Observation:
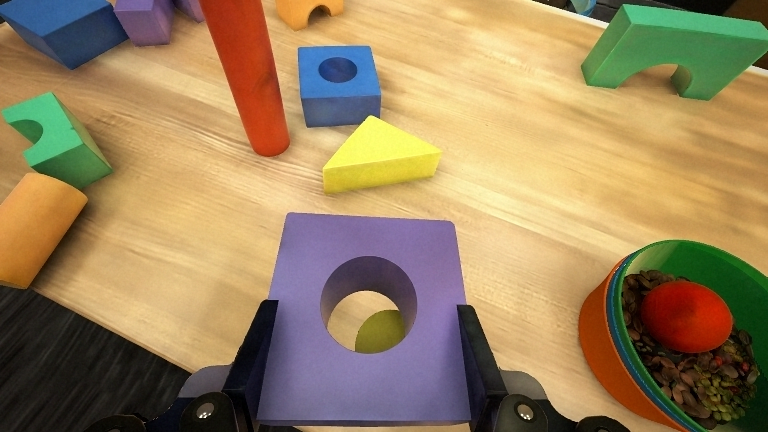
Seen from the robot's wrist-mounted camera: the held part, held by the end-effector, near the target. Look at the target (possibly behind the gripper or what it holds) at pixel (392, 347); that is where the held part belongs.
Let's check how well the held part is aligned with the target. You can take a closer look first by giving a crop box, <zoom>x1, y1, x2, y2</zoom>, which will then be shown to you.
<zoom>210, 142, 500, 432</zoom>
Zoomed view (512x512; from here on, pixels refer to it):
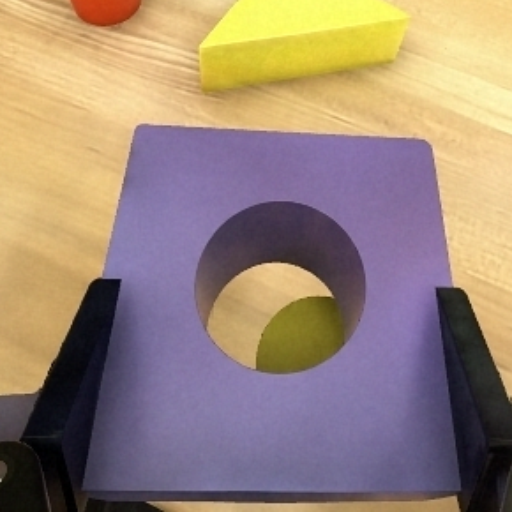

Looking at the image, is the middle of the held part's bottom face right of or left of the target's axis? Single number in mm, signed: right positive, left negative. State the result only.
-14.1

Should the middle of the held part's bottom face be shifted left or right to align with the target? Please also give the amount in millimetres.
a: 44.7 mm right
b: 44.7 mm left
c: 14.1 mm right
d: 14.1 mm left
c

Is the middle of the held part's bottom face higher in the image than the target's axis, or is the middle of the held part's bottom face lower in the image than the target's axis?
higher

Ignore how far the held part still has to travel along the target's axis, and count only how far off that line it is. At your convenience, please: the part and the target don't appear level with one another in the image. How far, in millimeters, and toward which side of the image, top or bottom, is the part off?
Toward the top, 5.9 mm

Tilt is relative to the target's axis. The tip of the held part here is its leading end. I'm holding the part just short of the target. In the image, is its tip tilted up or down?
Down

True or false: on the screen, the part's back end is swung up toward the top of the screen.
True
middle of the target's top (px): [322, 362]
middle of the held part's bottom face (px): [275, 330]
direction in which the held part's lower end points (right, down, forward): [-0.08, 0.56, 0.82]
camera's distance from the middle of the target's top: 17.9 cm

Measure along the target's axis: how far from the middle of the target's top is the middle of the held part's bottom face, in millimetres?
Hard to tell from nearly end-on: probably 1 to 20 mm. A side view would help.
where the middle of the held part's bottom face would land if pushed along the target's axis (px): [274, 340]
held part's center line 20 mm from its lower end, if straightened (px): [277, 315]
